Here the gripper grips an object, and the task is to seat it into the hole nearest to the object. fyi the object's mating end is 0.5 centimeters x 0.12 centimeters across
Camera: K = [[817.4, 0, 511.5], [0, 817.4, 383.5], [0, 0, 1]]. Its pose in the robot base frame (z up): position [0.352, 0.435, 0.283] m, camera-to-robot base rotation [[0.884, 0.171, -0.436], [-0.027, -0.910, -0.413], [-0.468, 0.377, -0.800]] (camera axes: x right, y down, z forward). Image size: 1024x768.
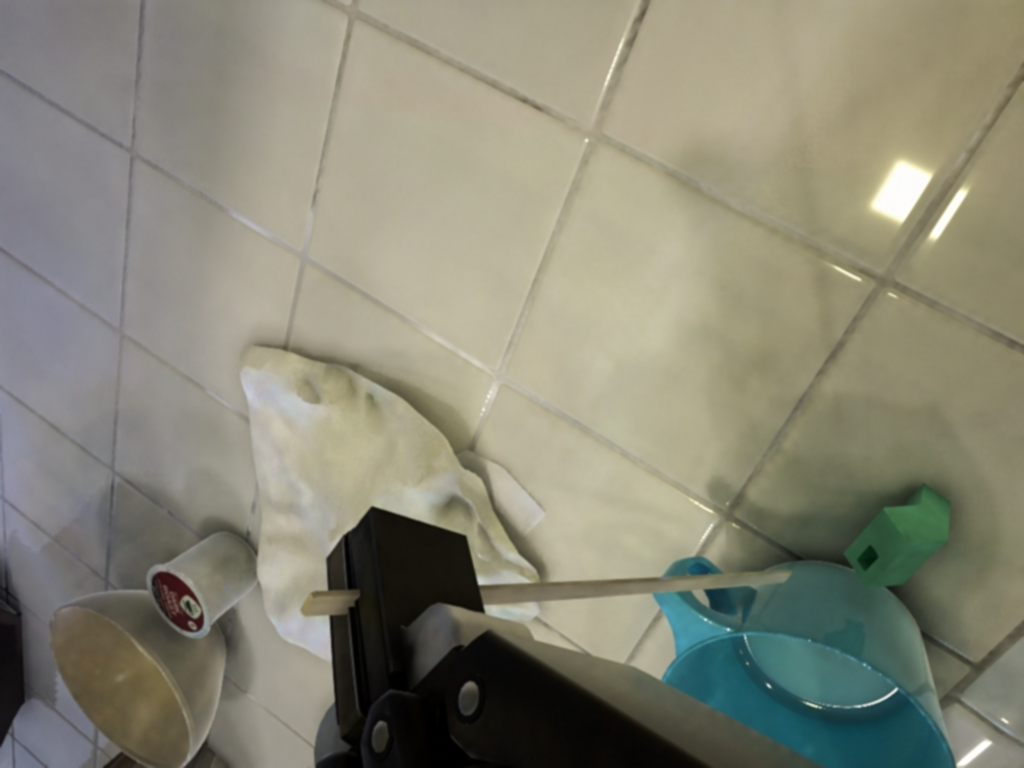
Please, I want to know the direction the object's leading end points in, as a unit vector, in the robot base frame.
[0.30, -0.45, -0.84]
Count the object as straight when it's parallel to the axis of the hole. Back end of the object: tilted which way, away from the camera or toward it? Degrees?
Toward the camera, 26°
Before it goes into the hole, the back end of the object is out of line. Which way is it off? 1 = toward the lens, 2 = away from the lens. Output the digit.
1
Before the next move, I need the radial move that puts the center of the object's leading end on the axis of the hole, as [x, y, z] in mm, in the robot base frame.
[-1.0, 2.3, -1.5]
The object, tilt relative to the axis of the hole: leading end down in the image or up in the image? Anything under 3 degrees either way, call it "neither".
neither
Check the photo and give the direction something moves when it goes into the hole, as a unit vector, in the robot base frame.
[0.65, -0.19, -0.74]
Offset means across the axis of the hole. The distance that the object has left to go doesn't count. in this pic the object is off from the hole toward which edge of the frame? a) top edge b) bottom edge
b
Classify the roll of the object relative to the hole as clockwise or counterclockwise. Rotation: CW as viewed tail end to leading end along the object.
counterclockwise
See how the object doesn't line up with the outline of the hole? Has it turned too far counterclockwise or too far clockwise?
counterclockwise
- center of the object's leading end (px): [787, 576]
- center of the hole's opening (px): [867, 558]
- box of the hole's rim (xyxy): [856, 544, 879, 572]
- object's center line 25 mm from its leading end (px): [750, 578]
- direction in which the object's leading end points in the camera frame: [0.67, 0.15, 0.73]
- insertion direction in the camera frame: [0.92, 0.00, 0.38]
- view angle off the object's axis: 24 degrees
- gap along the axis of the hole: 34.5 mm
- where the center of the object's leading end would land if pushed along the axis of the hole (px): [869, 567]
